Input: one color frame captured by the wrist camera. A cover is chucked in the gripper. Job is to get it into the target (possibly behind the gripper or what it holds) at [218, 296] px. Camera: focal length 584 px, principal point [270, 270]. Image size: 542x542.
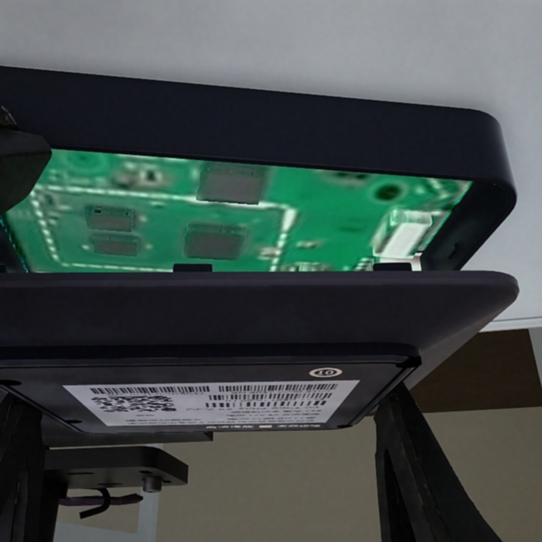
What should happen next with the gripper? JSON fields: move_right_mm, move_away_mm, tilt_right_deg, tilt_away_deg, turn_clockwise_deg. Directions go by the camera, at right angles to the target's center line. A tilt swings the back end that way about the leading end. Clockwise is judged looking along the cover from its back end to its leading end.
{"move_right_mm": 1.2, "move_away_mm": 1.4, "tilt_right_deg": -2, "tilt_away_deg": -4, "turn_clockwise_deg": 5}
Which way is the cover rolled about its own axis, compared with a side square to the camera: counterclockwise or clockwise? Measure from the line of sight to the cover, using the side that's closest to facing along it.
counterclockwise
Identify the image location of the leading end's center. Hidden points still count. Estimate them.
[210, 353]
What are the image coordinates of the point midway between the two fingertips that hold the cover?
[210, 401]
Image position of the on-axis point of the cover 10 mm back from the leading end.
[209, 395]
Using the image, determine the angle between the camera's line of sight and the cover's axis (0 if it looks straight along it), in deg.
74°
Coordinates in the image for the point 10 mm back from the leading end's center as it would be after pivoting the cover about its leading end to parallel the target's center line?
[208, 394]
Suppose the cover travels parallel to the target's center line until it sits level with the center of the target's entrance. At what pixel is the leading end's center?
[213, 293]
